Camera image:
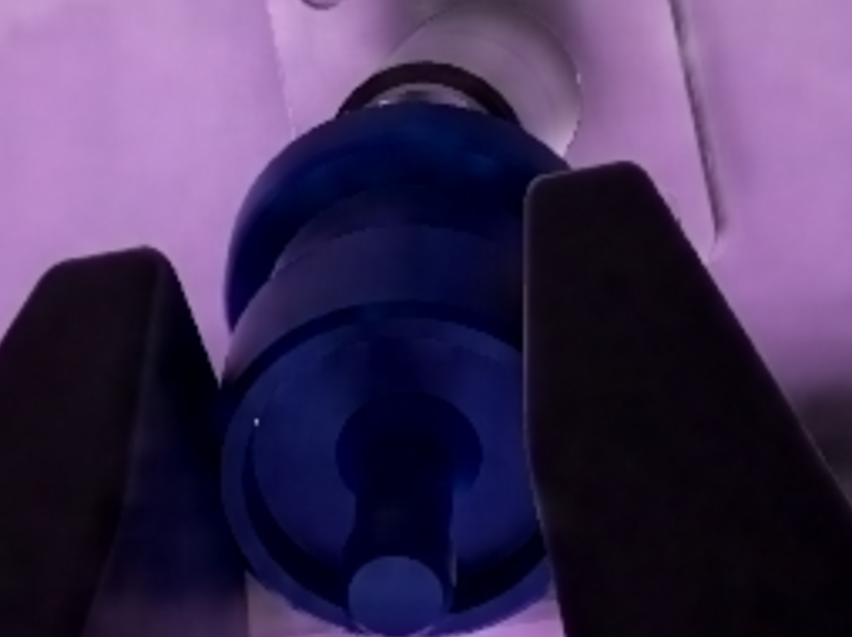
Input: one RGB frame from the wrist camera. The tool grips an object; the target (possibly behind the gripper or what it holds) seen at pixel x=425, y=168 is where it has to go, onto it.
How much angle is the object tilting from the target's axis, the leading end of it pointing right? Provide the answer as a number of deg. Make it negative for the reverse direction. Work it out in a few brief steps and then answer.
Leading end at (421, 265)
20 mm back along its center line: (400, 559)
If it were straight, that would be at (314, 405)
The difference has a component of 80.7 px right
At about 29.75 px/mm, that's 80.7 / 29.75 = 2.7 mm
Its tail end leans asin(2.7 / 20) = 8° that way, so its leading end points left
So: -8
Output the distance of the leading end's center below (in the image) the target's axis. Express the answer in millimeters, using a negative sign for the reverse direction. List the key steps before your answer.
Leading end at (421, 265), target at (425, 168)
Gap along the axis ≈ 8.1 mm
Pushed straight on, it lands at (457, 218)
Its miss has a component of 48.5 px down in the image
Scale that way ≈ 24.78 px/mm
Offset = 48.5 / 24.78 = 2.0 mm
So: +2.0
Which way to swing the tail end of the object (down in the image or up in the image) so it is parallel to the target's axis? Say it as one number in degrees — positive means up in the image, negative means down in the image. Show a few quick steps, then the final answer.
Leading end at (421, 265)
20 mm back along its center line: (400, 559)
If it were straight, that would be at (314, 405)
The difference has a component of 157.6 px down in the image
At about 29.67 px/mm, that's 157.6 / 29.67 = 5.3 mm
Its tail end leans asin(5.3 / 20) = 15° that way, so its leading end points up in the image
So: +15
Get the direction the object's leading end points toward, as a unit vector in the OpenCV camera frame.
[0.06, -0.34, 0.94]
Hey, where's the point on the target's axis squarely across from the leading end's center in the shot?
(388, 213)
